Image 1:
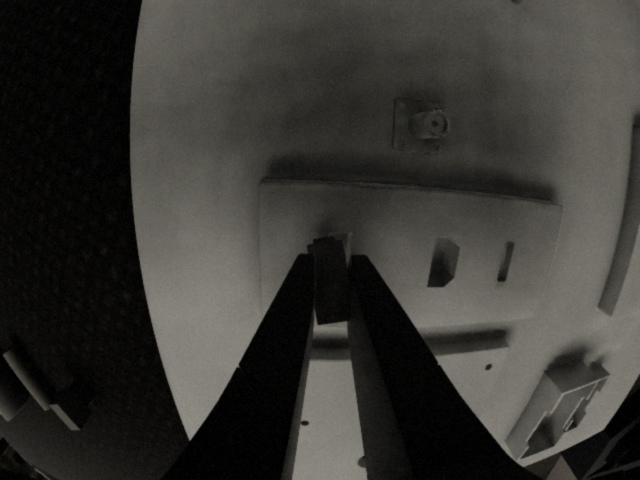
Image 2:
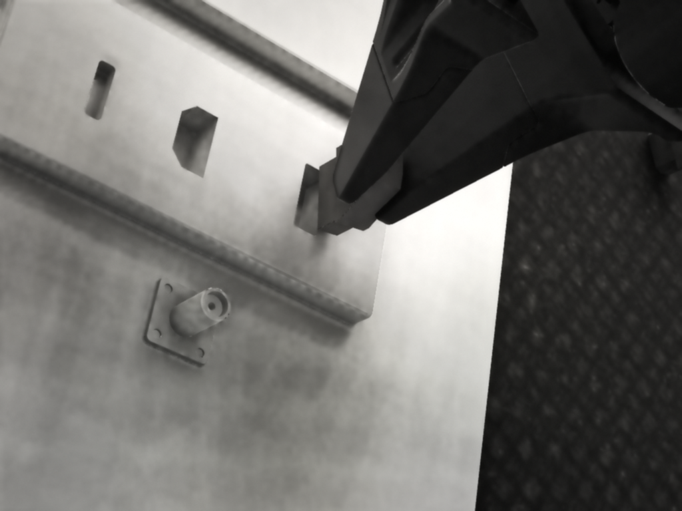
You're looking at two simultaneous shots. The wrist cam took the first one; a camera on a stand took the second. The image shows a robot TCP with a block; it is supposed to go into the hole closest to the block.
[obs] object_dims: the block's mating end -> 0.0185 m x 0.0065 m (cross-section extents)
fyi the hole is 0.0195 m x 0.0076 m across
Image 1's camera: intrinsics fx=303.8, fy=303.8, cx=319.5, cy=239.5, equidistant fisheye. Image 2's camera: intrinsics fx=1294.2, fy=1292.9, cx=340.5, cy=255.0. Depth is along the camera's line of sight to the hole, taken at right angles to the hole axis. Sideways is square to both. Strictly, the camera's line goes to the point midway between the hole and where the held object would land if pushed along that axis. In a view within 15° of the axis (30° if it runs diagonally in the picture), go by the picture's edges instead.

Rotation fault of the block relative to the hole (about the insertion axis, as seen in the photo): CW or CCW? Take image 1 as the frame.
CCW
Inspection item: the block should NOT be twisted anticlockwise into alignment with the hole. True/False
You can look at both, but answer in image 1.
True
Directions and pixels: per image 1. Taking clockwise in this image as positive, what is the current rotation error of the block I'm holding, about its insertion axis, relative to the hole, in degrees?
-10°
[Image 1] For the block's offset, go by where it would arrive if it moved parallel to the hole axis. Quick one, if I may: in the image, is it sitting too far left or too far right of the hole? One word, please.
left
